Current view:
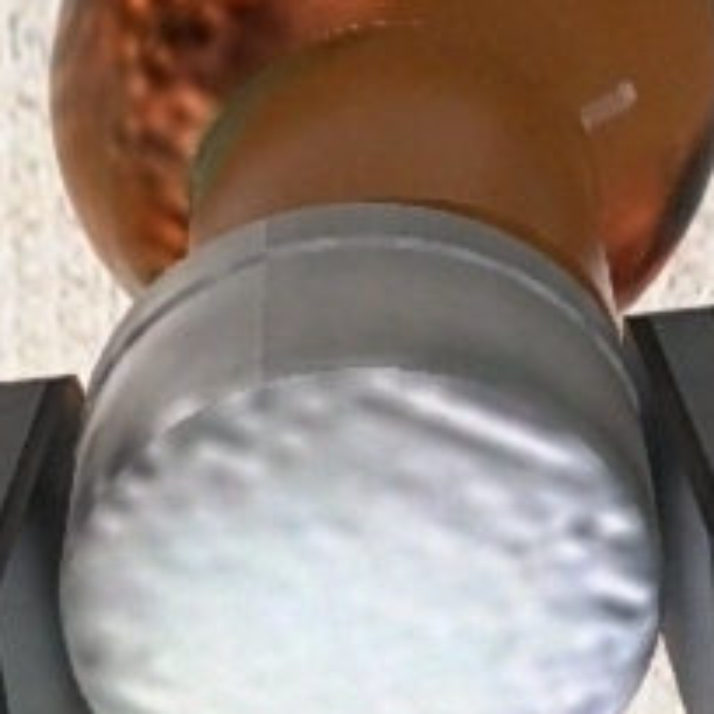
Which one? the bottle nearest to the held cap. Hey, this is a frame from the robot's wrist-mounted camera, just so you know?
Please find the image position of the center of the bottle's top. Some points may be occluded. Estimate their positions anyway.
(399, 391)

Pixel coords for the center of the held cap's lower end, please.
(362, 446)

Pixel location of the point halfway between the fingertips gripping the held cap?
(365, 498)

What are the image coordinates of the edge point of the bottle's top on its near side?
(386, 196)

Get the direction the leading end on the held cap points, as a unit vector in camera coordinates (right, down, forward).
[-0.03, -0.43, 0.90]

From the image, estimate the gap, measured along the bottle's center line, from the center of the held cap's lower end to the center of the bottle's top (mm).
6 mm

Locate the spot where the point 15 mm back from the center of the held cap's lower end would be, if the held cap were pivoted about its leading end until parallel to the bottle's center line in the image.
(370, 588)

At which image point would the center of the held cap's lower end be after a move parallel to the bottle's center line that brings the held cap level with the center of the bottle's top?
(359, 395)

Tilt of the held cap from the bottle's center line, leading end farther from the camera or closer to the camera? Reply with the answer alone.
Farther

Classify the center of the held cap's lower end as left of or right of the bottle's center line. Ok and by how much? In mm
Left, 3 mm
